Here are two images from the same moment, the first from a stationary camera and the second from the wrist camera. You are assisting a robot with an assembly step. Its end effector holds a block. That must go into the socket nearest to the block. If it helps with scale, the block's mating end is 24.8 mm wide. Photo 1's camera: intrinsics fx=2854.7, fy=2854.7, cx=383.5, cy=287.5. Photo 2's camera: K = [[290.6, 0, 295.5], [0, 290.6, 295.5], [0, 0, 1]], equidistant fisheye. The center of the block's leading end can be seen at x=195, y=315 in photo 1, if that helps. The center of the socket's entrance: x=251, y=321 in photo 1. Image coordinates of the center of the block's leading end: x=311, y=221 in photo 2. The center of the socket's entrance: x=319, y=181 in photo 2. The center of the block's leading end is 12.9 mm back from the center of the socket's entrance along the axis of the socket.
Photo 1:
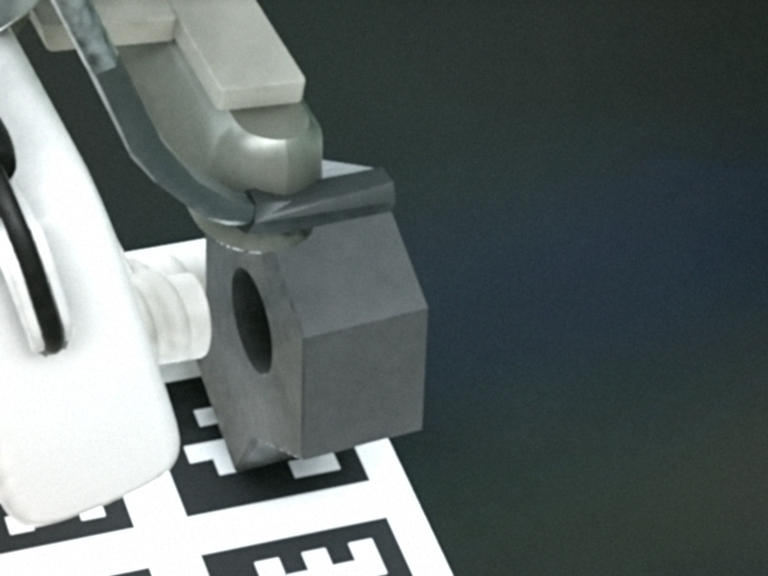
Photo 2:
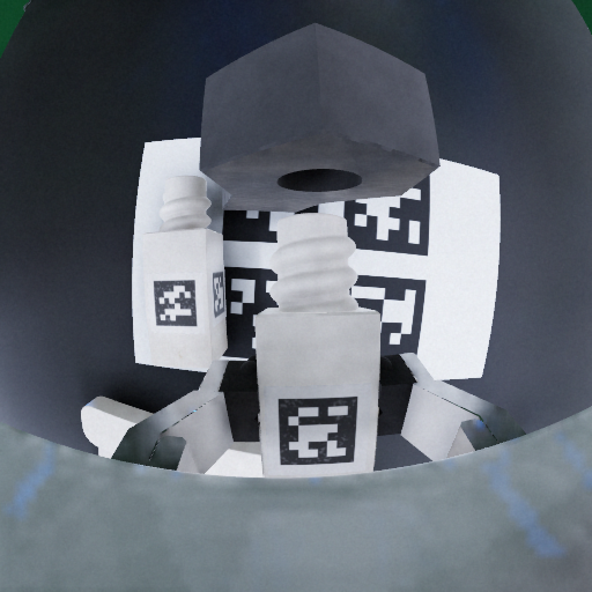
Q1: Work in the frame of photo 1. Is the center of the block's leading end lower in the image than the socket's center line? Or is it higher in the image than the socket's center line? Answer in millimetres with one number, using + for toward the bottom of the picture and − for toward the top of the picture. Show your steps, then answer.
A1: Leading end at x=195, y=315, socket at x=251, y=321
Gap along the axis ≈ 12.9 mm
Pushed straight in, it lands at x=247, y=302
Its miss has a component of 19.4 px toward the top of the picture
Scale that way ≈ 4.26 px/mm
Offset = 19.4 / 4.26 = 4.6 mm
So: -4.6
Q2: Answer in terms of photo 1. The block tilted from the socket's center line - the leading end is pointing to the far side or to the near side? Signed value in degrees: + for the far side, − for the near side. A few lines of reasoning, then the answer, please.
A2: Leading end at x=195, y=315
10 mm back along its center line: x=155, y=321
If it were straight, that would be at x=155, y=324
The difference has a component of 0.8 px to the near side
At about 1.11 px/mm, that's 0.8 / 1.11 = 0.7 mm
Its tail end leans asin(0.7 / 10) = 4° that way, so its leading end points to the far side
So: 4
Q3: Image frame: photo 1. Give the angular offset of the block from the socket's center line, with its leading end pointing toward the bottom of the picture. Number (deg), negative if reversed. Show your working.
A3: Leading end at x=195, y=315
10 mm back along its center line: x=155, y=321
If it were straight, that would be at x=155, y=324
The difference has a component of 3.3 px toward the top of the picture
At about 4.32 px/mm, that's 3.3 / 4.32 = 0.8 mm
Its tail end leans asin(0.8 / 10) = 5° that way, so its leading end points toward the bottom of the picture
So: 5
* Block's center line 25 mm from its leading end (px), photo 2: x=314, y=308
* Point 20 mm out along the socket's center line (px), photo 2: x=321, y=246
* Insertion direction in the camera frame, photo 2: [-0.02, -0.99, -0.12]
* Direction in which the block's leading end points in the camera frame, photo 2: [-0.02, -1.00, -0.01]
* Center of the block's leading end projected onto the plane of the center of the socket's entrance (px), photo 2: x=310, y=178
